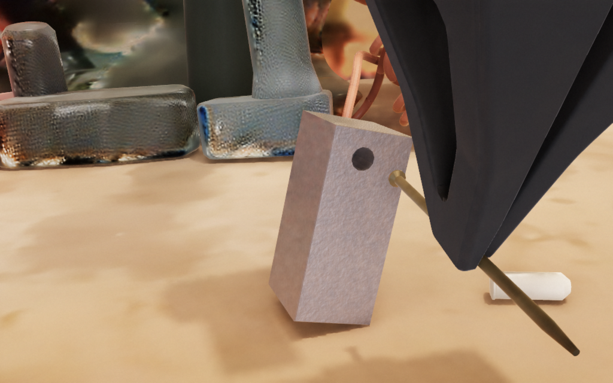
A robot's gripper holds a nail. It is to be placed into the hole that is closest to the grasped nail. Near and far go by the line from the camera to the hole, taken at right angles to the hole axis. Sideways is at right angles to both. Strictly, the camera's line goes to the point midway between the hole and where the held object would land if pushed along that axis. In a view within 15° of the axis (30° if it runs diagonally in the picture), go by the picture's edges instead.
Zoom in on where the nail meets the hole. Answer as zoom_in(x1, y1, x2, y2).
zoom_in(340, 80, 490, 230)
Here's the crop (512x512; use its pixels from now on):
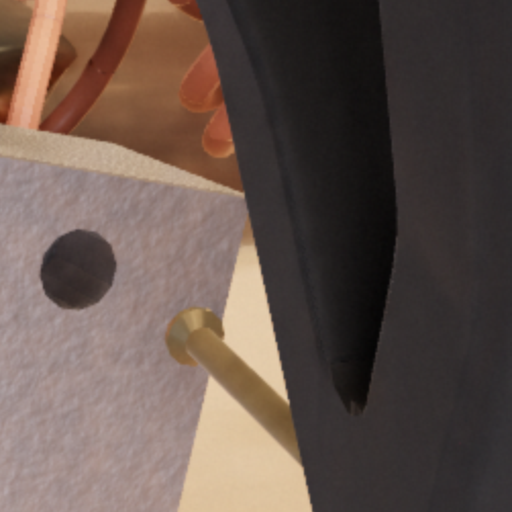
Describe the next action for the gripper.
Swing the nail's back end 8 degrees up in the image, pivoting on its leading end. Then guide it straight in.
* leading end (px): (190, 332)
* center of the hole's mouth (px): (78, 270)
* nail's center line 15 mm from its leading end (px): (267, 406)
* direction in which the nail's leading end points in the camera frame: [-0.25, -0.38, 0.89]
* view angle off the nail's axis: 31 degrees
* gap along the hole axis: 22 mm
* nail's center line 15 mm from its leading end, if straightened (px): (282, 381)
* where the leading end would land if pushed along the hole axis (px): (78, 272)
